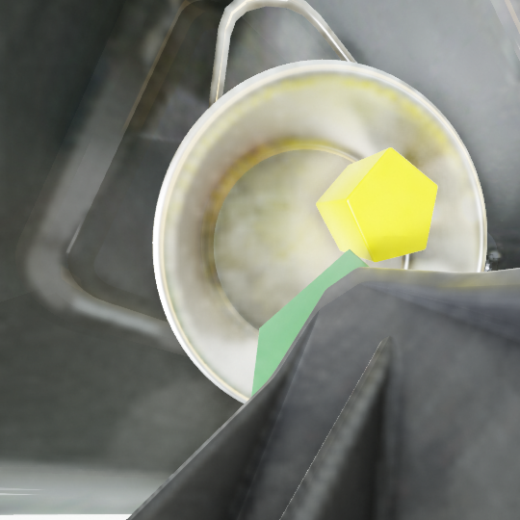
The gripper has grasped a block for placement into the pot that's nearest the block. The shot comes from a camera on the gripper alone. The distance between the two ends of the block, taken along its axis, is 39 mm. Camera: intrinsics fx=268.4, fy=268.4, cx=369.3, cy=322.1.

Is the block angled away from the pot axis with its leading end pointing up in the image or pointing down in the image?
Up
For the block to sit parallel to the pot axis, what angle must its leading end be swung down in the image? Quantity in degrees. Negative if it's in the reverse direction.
+5
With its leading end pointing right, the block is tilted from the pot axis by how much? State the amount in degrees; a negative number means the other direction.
+8
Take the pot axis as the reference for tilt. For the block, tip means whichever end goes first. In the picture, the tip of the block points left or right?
right
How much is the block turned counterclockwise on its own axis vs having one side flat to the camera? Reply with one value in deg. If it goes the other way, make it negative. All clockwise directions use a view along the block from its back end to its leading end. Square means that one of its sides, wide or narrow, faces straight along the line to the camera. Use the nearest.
+19
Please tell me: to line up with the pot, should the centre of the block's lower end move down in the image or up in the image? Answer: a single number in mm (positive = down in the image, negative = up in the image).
-10.0
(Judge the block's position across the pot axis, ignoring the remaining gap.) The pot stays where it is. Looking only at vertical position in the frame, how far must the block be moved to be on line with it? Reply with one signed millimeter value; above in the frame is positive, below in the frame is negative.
+10.0 mm
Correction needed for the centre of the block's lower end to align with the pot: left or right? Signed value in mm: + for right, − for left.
+14.7
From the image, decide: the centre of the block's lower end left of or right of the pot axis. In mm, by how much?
Left, 14.7 mm
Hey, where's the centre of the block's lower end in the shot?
(330, 314)
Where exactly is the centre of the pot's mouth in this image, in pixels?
(364, 279)
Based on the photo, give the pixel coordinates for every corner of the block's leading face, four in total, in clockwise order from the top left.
(258, 328), (349, 247), (393, 303), (314, 371)
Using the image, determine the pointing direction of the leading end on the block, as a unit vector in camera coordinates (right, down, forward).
[-0.31, -0.42, 0.85]
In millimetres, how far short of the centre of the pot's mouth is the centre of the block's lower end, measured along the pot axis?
4.2 mm
